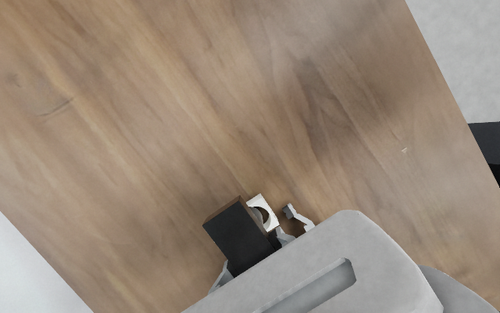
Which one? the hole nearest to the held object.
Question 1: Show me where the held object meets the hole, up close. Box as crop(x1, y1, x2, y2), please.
crop(220, 170, 320, 270)
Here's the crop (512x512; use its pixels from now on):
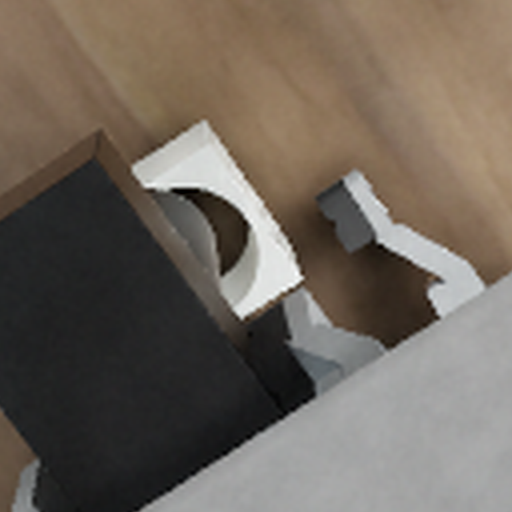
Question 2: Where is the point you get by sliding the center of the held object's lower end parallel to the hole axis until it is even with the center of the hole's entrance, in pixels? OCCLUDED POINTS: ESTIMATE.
(149, 244)
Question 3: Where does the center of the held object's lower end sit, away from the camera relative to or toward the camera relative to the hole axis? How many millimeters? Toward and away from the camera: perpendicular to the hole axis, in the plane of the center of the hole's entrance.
Toward, 4.5 mm
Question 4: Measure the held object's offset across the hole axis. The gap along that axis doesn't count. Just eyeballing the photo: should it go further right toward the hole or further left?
It should go further right.
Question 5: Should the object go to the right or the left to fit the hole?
It should go to the right.
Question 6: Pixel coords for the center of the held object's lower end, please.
(149, 250)
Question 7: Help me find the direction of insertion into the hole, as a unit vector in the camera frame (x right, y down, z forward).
[-0.01, -0.12, 0.99]
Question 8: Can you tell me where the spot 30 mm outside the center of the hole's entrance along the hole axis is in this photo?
(190, 320)
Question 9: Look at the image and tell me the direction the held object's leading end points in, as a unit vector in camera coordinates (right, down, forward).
[0.01, -0.11, 0.99]
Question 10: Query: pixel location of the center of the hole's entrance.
(185, 258)
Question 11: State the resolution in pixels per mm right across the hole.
3.6
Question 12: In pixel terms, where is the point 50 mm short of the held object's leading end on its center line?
(147, 363)
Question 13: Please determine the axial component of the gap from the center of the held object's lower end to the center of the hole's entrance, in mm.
3.3 mm
